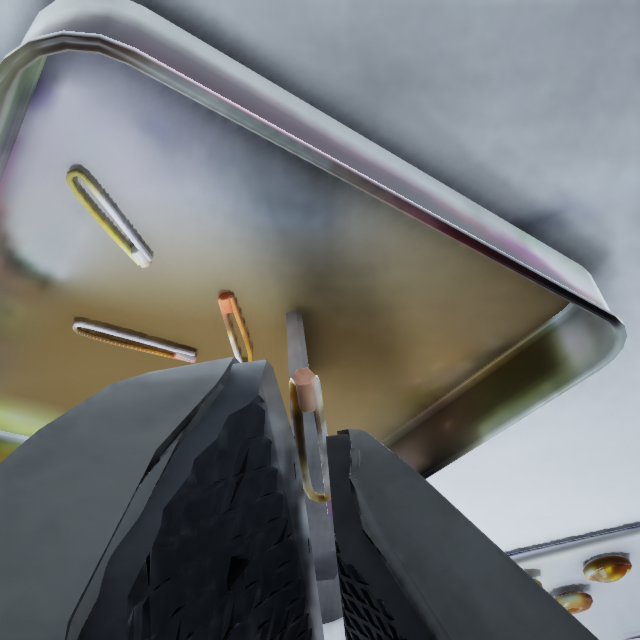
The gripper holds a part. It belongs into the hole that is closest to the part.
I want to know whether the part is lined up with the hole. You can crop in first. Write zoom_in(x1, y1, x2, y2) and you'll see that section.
zoom_in(160, 310, 480, 630)
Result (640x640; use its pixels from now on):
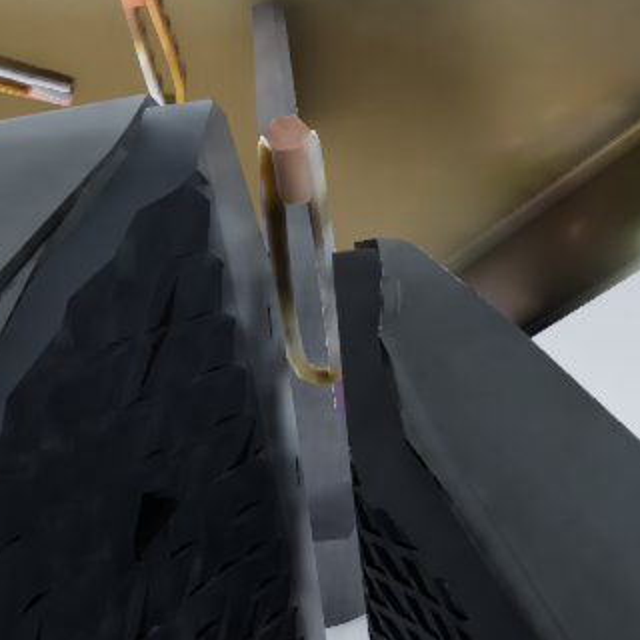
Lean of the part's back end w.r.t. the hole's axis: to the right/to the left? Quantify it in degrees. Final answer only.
0 deg
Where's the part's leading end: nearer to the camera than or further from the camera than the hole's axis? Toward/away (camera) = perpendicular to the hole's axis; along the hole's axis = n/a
further
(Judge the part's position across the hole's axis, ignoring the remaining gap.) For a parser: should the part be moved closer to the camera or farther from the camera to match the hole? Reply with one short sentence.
It should be moved closer to the camera.
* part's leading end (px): (323, 381)
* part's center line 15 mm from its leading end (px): (308, 271)
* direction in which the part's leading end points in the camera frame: [0.06, 0.65, 0.76]
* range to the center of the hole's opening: 9.6 cm
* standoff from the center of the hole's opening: 13.1 mm
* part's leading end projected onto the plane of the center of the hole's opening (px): (332, 454)
